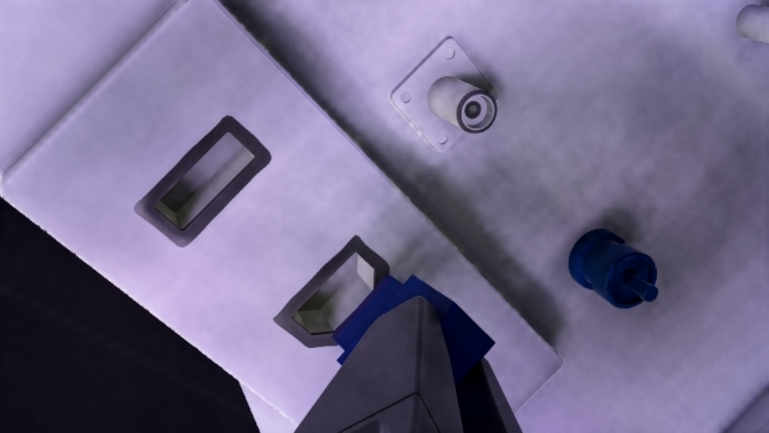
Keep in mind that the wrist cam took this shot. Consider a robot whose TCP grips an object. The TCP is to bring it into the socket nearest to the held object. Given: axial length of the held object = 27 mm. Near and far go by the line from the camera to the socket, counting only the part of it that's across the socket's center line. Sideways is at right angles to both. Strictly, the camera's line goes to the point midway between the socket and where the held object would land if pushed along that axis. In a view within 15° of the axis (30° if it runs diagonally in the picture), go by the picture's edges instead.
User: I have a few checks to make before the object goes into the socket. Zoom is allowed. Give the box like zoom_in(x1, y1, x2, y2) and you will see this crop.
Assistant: zoom_in(240, 203, 470, 433)
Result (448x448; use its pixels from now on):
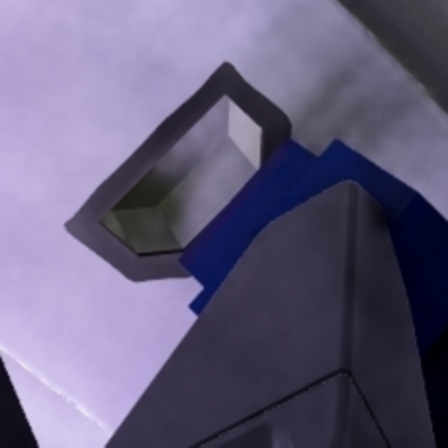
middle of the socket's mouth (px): (193, 184)
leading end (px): (258, 221)
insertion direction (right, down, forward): [-0.33, -0.32, 0.89]
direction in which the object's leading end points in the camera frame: [-0.41, -0.23, 0.88]
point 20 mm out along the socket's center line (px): (255, 270)
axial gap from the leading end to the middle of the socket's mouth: 8.5 mm
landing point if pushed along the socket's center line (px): (231, 187)
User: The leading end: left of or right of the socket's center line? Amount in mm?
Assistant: right, 3.0 mm
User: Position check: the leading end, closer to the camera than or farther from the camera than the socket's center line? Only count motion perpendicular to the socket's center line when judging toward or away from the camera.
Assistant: farther
